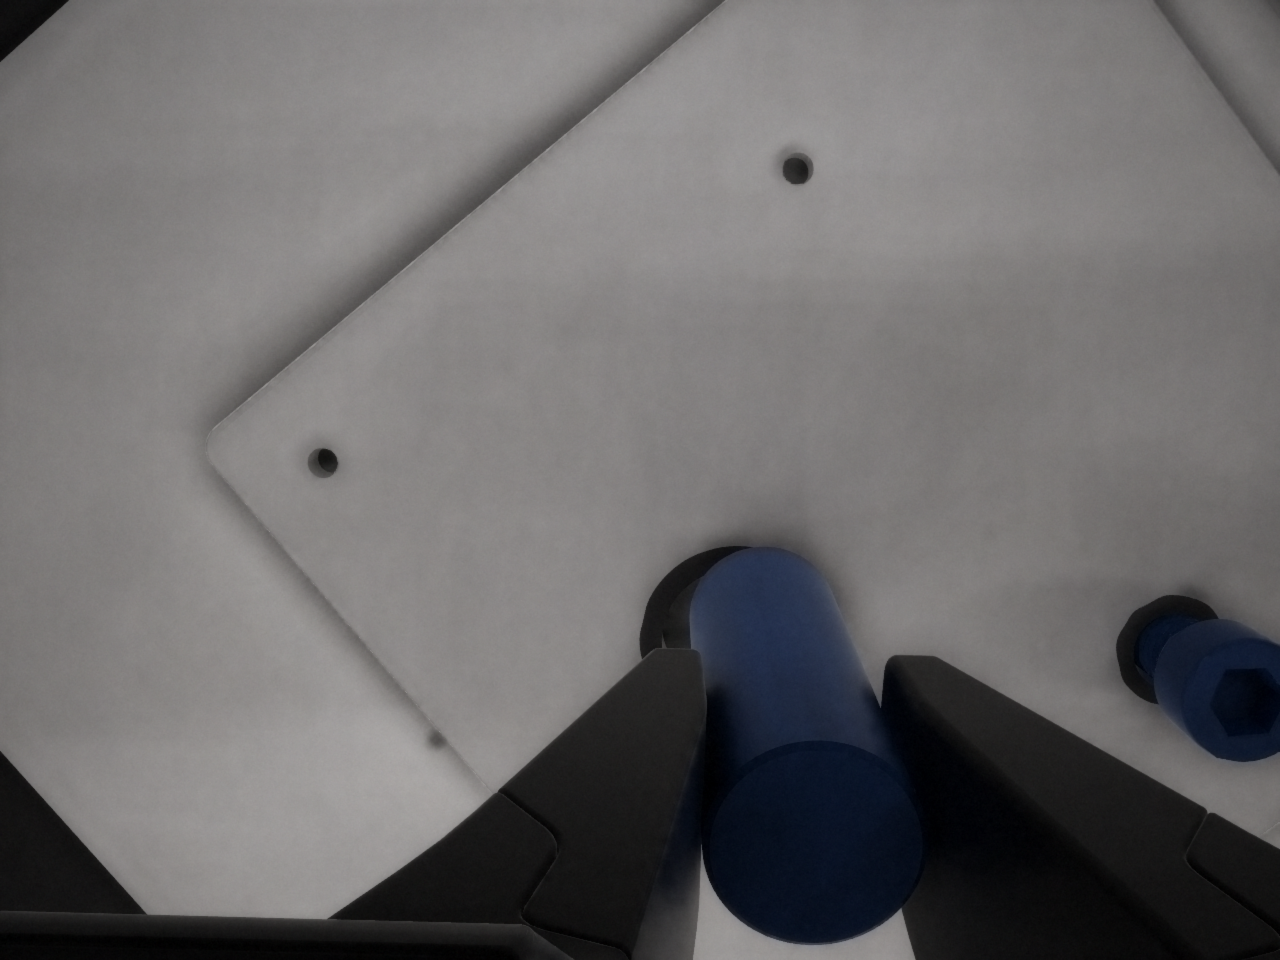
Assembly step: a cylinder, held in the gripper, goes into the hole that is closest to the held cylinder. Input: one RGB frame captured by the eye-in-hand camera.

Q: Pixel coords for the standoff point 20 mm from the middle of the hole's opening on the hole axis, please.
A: (746, 695)
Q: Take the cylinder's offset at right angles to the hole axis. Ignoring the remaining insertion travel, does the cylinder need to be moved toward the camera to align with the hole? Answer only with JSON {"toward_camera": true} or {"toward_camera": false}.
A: {"toward_camera": false}
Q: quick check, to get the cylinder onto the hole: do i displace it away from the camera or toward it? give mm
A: away from the camera, 3.1 mm
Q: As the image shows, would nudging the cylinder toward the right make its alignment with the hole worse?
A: Yes
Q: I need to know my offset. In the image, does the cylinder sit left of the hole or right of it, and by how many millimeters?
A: Right of it, 3.6 mm
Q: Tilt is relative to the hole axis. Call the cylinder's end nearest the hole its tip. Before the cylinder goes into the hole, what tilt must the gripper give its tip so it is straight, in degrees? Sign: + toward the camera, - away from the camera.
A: -5°
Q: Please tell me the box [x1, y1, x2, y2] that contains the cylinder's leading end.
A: [689, 545, 835, 683]
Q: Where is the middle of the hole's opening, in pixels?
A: (735, 640)
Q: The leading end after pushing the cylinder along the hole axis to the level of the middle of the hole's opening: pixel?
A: (759, 606)
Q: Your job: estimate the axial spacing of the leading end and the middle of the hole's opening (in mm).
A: 3.9 mm
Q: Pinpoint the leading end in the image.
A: (762, 615)
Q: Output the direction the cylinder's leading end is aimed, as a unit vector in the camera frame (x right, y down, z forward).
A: [0.01, -0.22, 0.98]
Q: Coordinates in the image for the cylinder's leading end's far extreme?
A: (779, 681)
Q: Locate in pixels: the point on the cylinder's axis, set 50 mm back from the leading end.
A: (821, 845)
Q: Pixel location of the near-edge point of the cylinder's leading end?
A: (744, 547)
